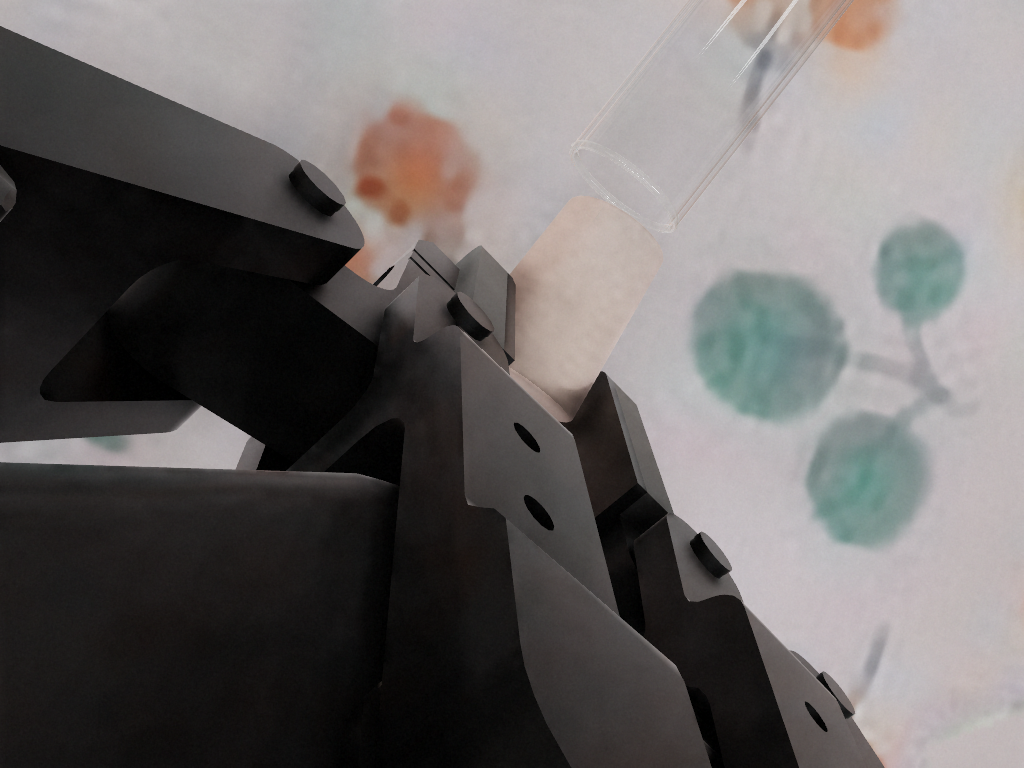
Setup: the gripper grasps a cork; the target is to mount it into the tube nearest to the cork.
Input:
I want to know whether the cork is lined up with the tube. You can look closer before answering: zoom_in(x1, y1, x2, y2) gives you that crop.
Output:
zoom_in(430, 50, 840, 460)
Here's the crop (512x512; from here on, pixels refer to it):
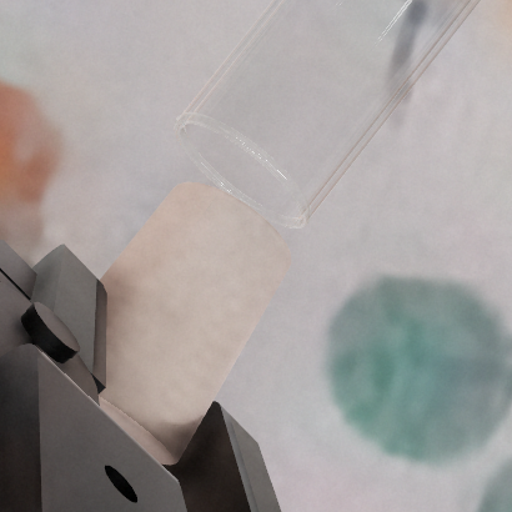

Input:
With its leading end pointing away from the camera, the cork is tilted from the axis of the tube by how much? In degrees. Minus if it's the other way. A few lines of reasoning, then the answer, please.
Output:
If it were straight, the cork would be seen about 76° from end-on
It's seen about 70° from end-on
Its tail end leans 76 - 70 = 6° nearer to the camera, so its leading end points further from the camera
=> 6

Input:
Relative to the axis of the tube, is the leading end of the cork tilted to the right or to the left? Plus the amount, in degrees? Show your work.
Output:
Leading end at [233, 224]
20 mm back along its center line: [136, 366]
If it were straight, that would be at [125, 362]
The difference has a component of 11.4 px to the right
At about 8.93 px/mm, that's 11.4 / 8.93 = 1.3 mm
Its tail end leans asin(1.3 / 20) = 4° that way, so its leading end points to the left
=> left, 4 degrees

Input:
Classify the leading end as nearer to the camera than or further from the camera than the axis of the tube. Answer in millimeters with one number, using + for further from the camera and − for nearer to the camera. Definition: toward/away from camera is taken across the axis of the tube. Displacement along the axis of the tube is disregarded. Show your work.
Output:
Leading end at [233, 224], tube at [238, 175]
Gap along the axis ≈ 6.1 mm
Pushed straight in, it lands at [266, 183]
Its miss has a component of 11.0 px nearer to the camera
Scale that way ≈ 2.53 px/mm
Offset = 11.0 / 2.53 = 4.3 mm
=> -4.3
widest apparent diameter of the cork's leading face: 141 px
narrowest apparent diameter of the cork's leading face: 50 px
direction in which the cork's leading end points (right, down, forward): [0.56, -0.81, 0.16]
